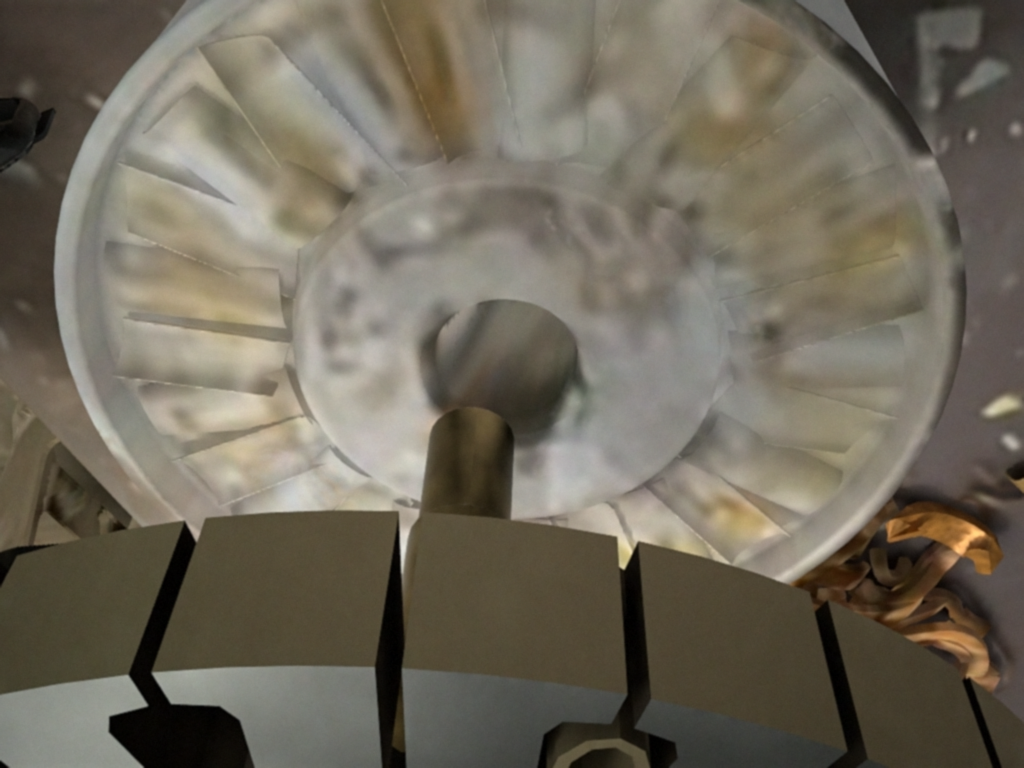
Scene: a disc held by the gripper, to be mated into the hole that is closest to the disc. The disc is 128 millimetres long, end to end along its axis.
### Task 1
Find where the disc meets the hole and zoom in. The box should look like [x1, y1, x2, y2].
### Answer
[130, 178, 720, 768]
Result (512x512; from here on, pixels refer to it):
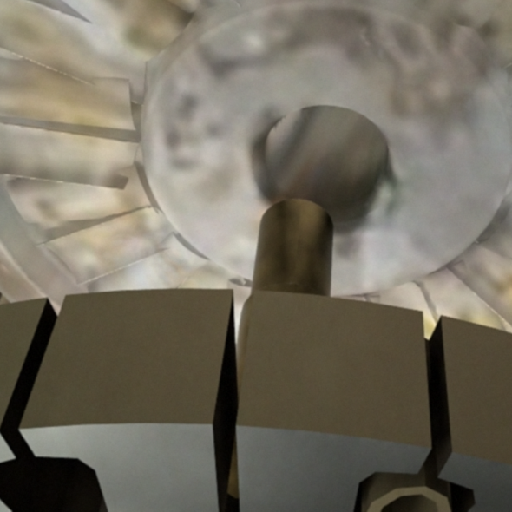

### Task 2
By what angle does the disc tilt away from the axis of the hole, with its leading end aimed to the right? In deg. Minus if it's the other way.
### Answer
-1

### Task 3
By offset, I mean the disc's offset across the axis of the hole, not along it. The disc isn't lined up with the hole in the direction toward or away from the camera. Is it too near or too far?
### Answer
Too far

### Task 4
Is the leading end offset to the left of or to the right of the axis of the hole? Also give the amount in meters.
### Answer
left, 0.004 m

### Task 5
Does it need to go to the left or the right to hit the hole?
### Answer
right

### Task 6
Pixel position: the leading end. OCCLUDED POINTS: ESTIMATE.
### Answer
(296, 226)

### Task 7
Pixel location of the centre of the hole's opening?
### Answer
(325, 167)

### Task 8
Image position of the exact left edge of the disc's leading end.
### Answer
(259, 223)

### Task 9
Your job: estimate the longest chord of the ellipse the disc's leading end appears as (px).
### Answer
74 px

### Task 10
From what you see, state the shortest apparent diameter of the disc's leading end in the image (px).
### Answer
55 px

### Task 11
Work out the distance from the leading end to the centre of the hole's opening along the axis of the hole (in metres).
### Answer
0.003 m

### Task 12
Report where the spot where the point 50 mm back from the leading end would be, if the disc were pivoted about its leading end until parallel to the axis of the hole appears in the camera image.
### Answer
(271, 468)

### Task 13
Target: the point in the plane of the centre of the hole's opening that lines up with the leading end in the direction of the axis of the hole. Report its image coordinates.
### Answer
(298, 214)
